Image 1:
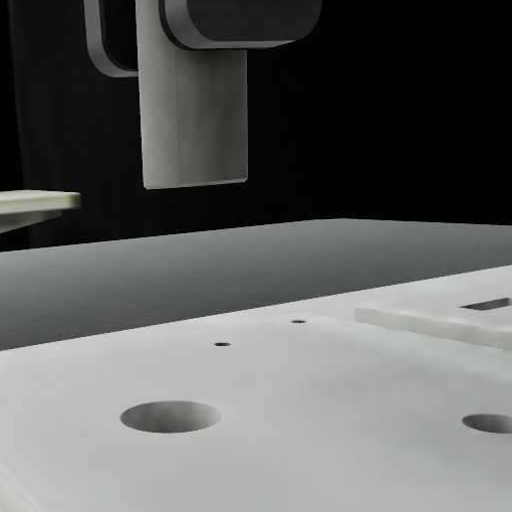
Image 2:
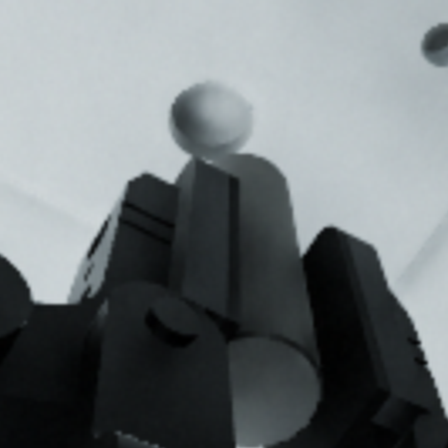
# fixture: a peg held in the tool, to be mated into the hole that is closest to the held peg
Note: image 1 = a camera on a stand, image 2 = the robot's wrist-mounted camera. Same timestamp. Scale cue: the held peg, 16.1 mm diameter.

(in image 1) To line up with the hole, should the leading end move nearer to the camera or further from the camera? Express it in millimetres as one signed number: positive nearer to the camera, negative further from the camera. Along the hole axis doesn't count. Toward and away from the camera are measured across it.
-0.2
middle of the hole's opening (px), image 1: (170, 415)
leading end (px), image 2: (240, 196)
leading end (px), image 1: (195, 185)

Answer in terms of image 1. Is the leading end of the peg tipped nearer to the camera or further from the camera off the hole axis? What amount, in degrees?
0 degrees
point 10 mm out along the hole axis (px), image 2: (211, 141)
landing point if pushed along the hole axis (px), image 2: (234, 111)

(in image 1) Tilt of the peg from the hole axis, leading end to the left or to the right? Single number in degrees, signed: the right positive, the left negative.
0
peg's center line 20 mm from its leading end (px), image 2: (243, 259)
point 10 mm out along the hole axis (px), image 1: (168, 358)
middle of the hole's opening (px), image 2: (211, 121)
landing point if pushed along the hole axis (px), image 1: (201, 415)

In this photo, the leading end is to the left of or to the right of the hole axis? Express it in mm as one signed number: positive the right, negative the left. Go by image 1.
+5.2

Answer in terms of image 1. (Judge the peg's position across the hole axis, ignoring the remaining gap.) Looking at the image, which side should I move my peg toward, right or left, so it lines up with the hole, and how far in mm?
Left, 5.2 mm
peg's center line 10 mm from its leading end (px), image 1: (193, 118)
